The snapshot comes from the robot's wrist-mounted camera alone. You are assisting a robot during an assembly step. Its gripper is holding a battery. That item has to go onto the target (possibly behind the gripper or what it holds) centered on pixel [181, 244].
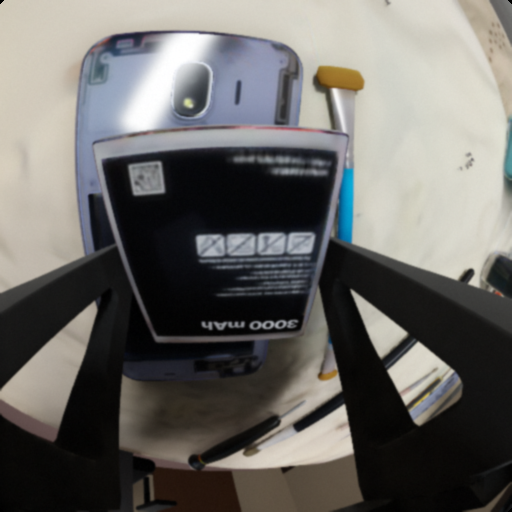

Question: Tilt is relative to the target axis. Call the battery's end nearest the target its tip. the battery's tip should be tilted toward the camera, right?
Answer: no

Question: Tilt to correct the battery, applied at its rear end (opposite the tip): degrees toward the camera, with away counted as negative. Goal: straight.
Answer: 12.2°

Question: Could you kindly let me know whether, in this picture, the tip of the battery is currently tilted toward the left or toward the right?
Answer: The tip is tilted toward the right.

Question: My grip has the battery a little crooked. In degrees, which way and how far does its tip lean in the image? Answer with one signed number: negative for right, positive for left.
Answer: -7.6°

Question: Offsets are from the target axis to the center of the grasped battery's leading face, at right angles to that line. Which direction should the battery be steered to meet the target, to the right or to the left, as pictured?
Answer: It should be steered to the left.

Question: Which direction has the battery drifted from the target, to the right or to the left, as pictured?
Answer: It has drifted to the right.

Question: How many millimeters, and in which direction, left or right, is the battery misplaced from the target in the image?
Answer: 13.5 mm, right

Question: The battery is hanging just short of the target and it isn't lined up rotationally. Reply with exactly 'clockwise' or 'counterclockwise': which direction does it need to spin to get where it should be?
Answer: clockwise

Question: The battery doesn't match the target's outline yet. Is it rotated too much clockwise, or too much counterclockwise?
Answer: It's rotated too much counterclockwise.
